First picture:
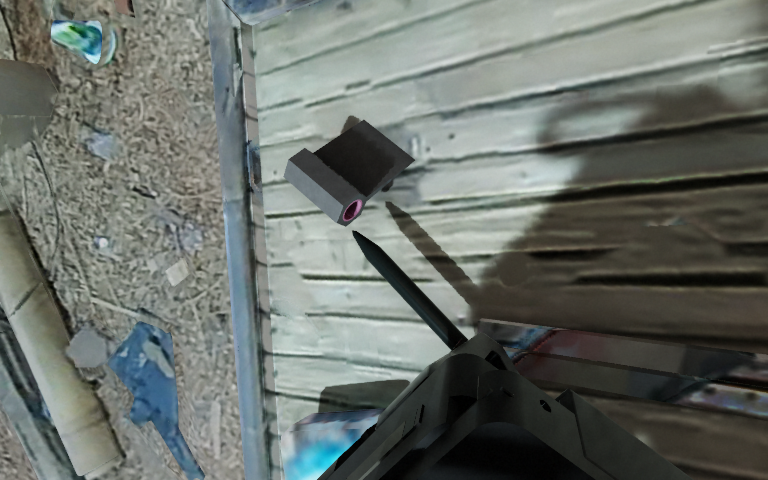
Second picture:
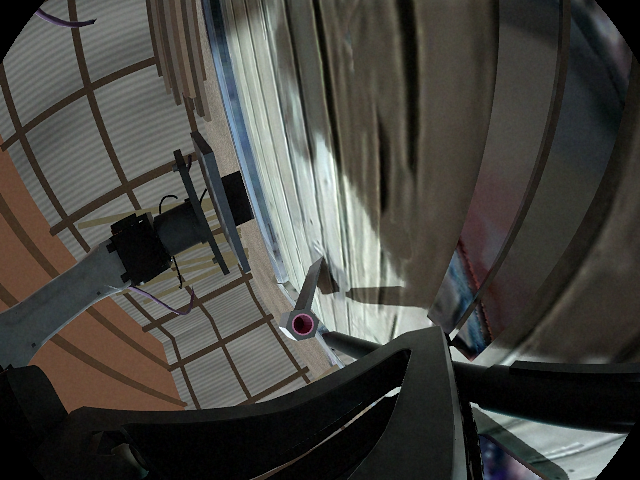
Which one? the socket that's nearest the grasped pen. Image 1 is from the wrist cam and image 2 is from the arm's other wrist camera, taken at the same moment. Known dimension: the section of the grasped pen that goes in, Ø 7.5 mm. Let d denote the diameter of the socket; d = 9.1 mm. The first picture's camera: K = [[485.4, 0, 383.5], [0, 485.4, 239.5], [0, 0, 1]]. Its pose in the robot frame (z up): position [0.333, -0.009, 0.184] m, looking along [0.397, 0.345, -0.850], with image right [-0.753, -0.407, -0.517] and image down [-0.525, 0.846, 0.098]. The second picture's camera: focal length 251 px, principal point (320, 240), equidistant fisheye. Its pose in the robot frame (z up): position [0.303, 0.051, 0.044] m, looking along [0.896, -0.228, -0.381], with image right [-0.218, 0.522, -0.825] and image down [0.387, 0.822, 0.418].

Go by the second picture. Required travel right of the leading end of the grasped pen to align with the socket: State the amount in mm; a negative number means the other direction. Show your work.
Leading end at (322, 335), socket at (302, 324)
Gap along the axis ≈ 1.2 mm
Pushed straight in, it lands at (321, 334)
Its miss has a component of 19.0 px right
Scale that way ≈ 1.99 px/mm
Offset = 19.0 / 1.99 = 9.5 mm
Final answer: -9.5
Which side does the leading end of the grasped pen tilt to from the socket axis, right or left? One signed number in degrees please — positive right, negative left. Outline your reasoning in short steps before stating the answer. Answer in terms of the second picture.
Leading end at (322, 335)
50 mm back along its center line: (377, 355)
If it were straight, that would be at (368, 342)
The difference has a component of 9.8 px right
At about 2.9 px/mm, that's 9.8 / 2.9 = 3.4 mm
Its back end leans asin(3.4 / 50) = 4° that way, so its leading end points left
Final answer: -4
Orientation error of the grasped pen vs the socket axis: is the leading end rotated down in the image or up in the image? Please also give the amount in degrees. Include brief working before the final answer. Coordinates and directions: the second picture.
Leading end at (322, 335)
50 mm back along its center line: (377, 355)
If it were straight, that would be at (368, 342)
The difference has a component of 14.0 px down in the image
At about 3.15 px/mm, that's 14.0 / 3.15 = 4.4 mm
Its back end leans asin(4.4 / 50) = 5° that way, so its leading end points up in the image
Final answer: Up, 5°
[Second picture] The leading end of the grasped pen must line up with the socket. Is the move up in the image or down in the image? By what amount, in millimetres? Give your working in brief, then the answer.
Leading end at (322, 335), socket at (302, 324)
Gap along the axis ≈ 1.2 mm
Pushed straight in, it lands at (321, 334)
Its miss has a component of 10.6 px down in the image
Scale that way ≈ 2.01 px/mm
Offset = 10.6 / 2.01 = 5.3 mm
Final answer: Up, 5.3 mm
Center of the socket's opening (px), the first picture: (352, 210)
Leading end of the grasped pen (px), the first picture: (351, 229)
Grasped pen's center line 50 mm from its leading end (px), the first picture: (434, 317)
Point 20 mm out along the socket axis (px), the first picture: (388, 240)
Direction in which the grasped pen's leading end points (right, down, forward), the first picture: [-0.66, -0.69, 0.31]
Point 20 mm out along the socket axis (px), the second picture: (312, 325)
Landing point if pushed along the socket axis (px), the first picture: (349, 228)
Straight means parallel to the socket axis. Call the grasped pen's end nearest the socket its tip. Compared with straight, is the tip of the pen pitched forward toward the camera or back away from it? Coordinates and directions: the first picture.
The tip is pitched forward toward the camera.
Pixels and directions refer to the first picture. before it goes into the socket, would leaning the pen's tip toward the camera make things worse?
yes
